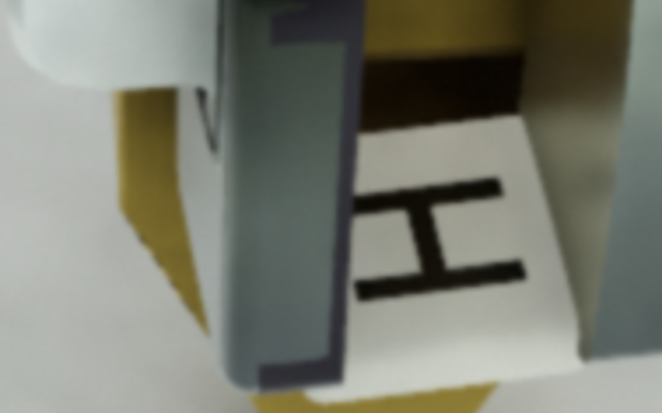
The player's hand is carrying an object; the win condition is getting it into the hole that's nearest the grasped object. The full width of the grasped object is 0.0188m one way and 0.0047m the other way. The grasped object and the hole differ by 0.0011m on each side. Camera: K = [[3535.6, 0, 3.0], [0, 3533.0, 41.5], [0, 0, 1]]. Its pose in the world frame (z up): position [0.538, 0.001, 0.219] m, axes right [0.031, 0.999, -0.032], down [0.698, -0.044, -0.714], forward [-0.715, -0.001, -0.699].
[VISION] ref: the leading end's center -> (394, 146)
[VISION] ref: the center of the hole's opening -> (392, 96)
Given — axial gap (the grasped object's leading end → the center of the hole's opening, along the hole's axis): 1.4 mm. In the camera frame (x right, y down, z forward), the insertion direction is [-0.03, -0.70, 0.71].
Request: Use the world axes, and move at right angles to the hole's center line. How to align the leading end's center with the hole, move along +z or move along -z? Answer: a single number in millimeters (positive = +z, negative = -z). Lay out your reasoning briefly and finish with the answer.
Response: Move right ≈ 0.3 mm, along [0.00, 0.99, 0.15]
Move farther from the camera ≈ -3.4 mm, along [0.00, 0.15, -0.99]
z: 0.3 × 0.15 + -3.4 × -0.99 = 3.4 mm
Final answer: 3.4

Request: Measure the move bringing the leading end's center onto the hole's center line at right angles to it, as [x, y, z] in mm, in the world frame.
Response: [0.0, -0.2, 3.4]

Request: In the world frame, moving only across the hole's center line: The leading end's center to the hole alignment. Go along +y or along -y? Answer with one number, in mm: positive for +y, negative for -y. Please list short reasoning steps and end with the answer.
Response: Move right ≈ 0.3 mm, along [0.00, 0.99, 0.15]
Move farther from the camera ≈ -3.4 mm, along [0.00, 0.15, -0.99]
y: 0.3 × 0.99 + -3.4 × 0.15 = -0.2 mm
Final answer: -0.2

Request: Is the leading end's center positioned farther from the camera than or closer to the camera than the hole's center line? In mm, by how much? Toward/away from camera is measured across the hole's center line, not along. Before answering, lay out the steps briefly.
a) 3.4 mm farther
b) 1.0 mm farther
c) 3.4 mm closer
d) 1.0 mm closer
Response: Leading end at (394, 146), hole at (392, 96)
Gap along the axis ≈ 1.4 mm
Pushed straight in, it lands at (392, 132)
Its miss has a component of 35.1 px farther from the camera
Scale that way ≈ 10.37 px/mm
Offset = 35.1 / 10.37 = 3.4 mm
Final answer: a

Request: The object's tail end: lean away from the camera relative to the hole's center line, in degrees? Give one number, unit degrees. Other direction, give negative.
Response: 4

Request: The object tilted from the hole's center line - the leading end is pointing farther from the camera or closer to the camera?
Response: closer

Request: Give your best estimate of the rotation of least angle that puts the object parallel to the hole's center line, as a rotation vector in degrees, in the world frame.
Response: [0, -3, -5]

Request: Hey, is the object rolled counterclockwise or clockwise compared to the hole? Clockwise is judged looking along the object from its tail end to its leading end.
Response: counterclockwise

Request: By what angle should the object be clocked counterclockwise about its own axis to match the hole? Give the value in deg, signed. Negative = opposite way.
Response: -2
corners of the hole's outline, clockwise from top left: (235, 66), (554, 52), (546, 126), (233, 139)
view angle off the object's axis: 51°
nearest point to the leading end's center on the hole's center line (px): (394, 111)
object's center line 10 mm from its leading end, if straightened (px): (411, 257)
